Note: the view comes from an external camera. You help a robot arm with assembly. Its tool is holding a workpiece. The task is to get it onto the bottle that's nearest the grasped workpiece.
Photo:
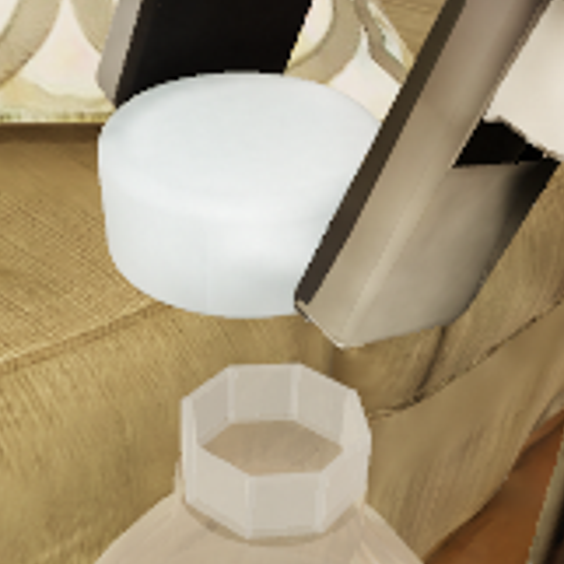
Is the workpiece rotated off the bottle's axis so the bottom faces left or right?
right

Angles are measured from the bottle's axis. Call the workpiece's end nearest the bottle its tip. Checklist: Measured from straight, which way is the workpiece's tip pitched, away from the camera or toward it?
The tip is pitched 3° away from the camera.

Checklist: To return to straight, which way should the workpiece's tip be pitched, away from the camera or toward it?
The tip should be pitched 3° toward the camera.

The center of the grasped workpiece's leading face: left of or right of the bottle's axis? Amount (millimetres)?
left, 4.5 mm

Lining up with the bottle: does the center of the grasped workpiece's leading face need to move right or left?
right

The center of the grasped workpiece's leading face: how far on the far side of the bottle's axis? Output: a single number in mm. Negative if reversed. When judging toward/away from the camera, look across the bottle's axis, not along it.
-0.3
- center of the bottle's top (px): [275, 418]
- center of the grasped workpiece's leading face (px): [247, 236]
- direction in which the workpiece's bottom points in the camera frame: [-0.04, 0.77, 0.64]
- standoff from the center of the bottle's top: 26.0 mm
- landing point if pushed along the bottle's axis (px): [239, 417]
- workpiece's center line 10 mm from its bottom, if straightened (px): [251, 152]
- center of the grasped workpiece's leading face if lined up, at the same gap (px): [288, 238]
